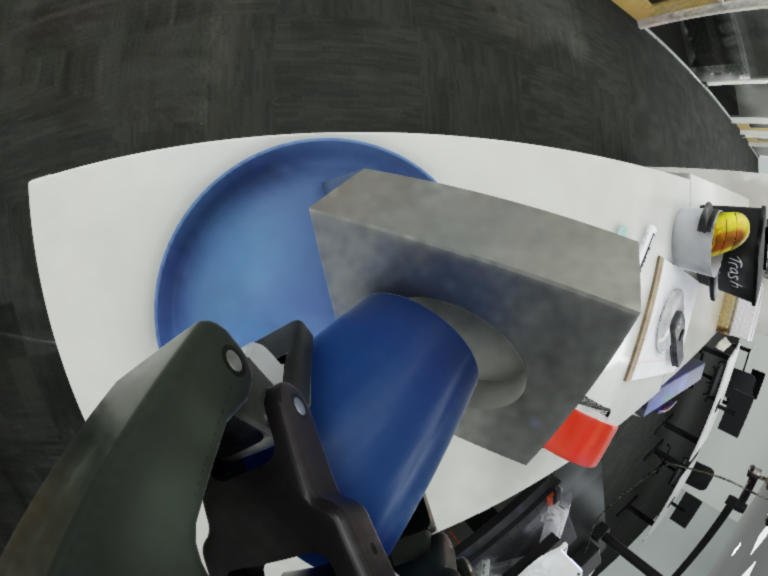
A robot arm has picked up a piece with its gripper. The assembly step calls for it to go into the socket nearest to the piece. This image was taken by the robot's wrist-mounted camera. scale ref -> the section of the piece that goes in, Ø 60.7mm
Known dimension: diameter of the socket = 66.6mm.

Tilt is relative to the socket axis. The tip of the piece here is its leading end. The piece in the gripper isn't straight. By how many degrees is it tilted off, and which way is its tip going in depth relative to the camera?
3°, tip toward the camera

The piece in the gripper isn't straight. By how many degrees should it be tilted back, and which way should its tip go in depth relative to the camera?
3°, tip away from the camera

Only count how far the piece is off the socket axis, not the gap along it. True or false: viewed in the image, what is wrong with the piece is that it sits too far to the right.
False

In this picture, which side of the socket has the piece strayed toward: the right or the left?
It has strayed toward the left.

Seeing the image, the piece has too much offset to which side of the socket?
The left

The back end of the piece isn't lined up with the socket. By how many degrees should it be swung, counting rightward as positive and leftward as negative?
+4°

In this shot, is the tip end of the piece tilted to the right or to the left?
It's tilted to the right.
